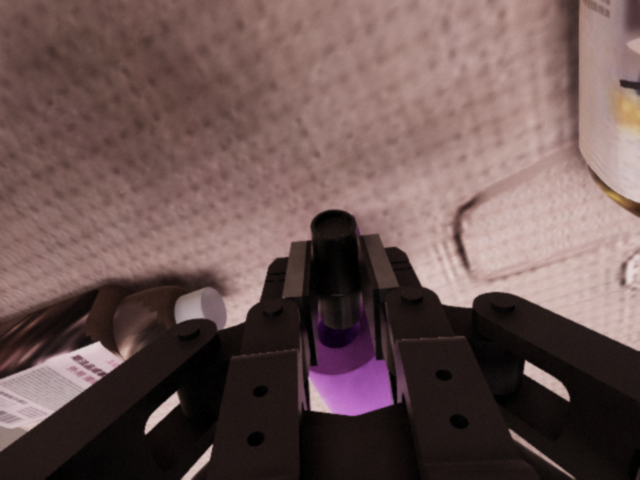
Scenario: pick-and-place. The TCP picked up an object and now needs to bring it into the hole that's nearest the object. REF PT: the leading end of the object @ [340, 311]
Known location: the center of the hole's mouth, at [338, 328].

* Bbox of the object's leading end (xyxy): [318, 294, 362, 329]
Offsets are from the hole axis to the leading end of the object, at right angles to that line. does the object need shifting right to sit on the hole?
no
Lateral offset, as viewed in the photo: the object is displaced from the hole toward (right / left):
Right
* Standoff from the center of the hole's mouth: 0.56 cm
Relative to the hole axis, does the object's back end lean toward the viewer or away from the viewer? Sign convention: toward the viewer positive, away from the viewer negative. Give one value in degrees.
5
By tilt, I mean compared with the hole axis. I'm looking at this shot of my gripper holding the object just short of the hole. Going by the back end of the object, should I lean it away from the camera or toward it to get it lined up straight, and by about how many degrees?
Away from the camera, 5°
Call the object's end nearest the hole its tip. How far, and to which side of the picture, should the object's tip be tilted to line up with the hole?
11° to the right
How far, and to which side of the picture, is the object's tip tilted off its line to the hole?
11° to the left
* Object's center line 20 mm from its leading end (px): [337, 276]
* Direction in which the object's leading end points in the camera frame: [0.08, 0.71, 0.70]
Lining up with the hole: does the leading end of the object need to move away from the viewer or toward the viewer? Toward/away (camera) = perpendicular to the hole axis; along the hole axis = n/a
Toward
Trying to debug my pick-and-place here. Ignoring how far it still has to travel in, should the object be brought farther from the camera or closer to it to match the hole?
Closer
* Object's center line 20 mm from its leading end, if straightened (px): [325, 276]
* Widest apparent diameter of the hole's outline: 45 px
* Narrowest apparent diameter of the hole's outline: 36 px
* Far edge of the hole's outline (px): [331, 312]
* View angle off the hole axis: 37 degrees
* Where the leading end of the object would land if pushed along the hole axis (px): [344, 319]
